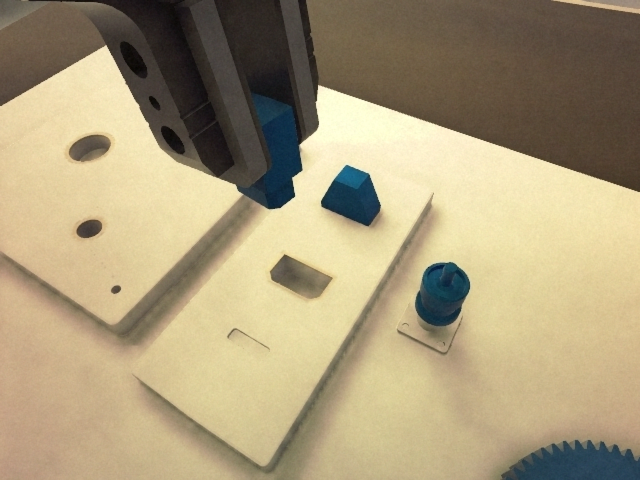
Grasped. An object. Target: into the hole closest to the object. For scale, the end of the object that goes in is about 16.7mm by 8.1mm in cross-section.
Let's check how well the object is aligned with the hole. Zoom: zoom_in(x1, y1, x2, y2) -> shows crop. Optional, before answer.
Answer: zoom_in(200, 130, 400, 330)
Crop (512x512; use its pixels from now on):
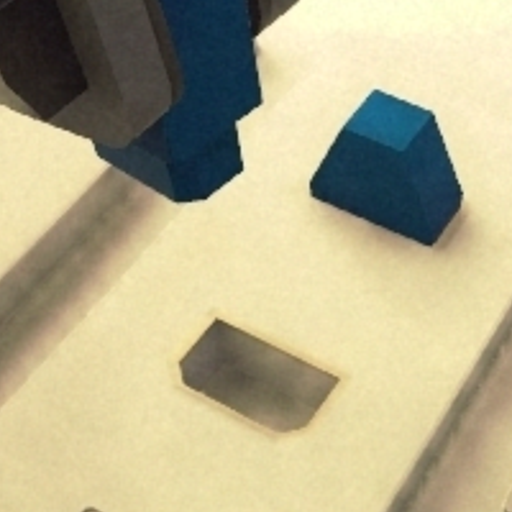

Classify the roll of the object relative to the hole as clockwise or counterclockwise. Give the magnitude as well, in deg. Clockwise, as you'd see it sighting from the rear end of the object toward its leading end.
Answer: Clockwise, 11°

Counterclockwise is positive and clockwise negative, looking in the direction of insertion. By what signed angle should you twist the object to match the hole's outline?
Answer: +11°

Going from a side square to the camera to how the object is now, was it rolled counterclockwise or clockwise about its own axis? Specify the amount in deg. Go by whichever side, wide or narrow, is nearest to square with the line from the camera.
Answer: Counterclockwise, 33°

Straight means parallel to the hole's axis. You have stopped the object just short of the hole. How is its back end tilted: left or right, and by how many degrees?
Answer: Left, 4°

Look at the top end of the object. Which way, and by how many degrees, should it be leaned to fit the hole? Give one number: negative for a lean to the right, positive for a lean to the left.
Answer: -4°

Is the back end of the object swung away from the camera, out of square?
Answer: Yes

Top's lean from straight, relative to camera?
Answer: 6° away from the camera.

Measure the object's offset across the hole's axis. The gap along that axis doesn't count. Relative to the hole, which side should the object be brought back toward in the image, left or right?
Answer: Right

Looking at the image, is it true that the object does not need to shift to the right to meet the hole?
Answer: No

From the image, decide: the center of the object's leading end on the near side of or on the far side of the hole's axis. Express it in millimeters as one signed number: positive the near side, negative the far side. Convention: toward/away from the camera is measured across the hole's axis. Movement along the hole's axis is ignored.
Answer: -2.8

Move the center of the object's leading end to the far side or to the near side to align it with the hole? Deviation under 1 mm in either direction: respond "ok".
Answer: Near side

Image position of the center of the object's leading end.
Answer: (163, 159)

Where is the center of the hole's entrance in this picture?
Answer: (254, 377)

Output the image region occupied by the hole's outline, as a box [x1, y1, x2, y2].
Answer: [180, 319, 338, 432]

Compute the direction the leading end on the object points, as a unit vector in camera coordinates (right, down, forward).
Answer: [0.10, 0.67, 0.73]

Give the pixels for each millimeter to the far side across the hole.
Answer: 6.3

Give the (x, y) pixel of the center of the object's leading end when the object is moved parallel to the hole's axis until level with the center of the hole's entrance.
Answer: (202, 367)
